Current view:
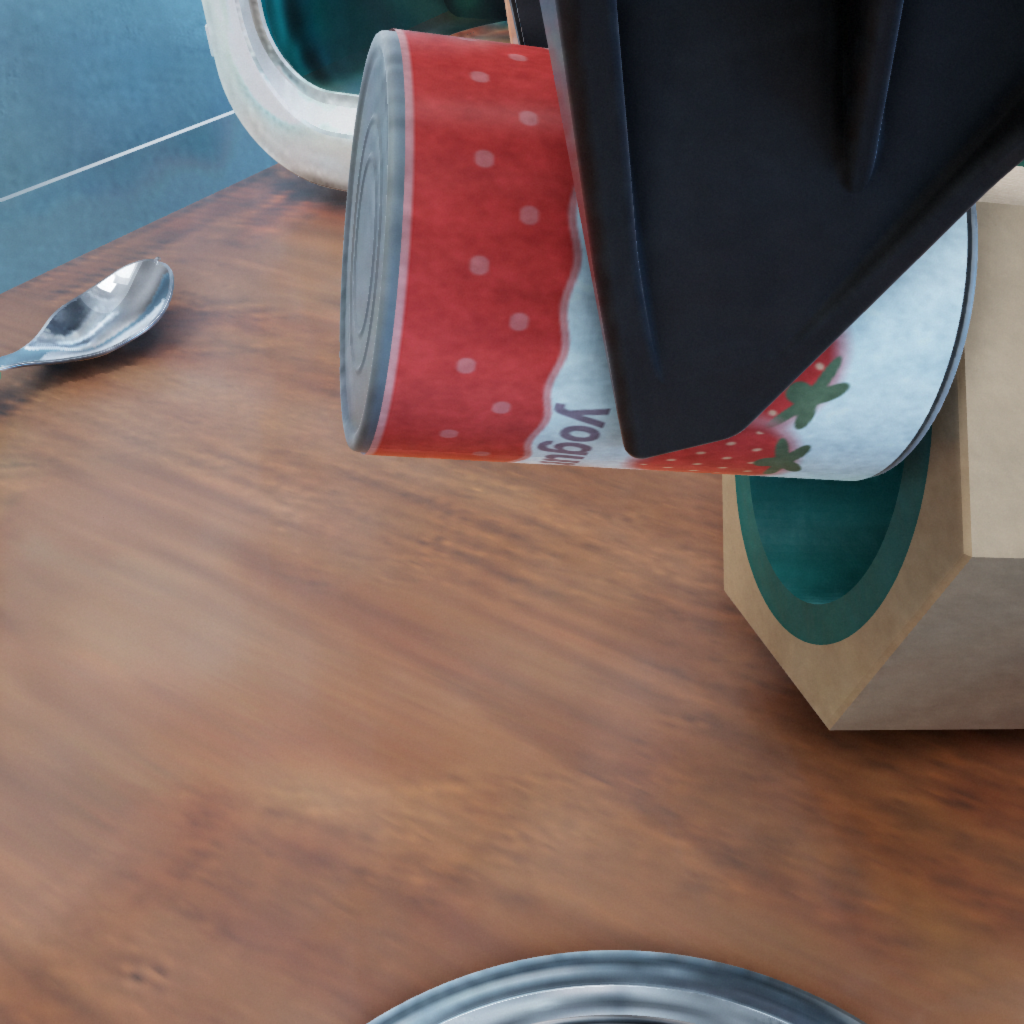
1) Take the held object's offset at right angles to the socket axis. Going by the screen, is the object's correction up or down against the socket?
The correction is down on the screen.
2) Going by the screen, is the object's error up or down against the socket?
The error is up on the screen.
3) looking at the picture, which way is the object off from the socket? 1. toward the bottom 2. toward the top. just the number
2
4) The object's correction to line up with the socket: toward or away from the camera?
Away
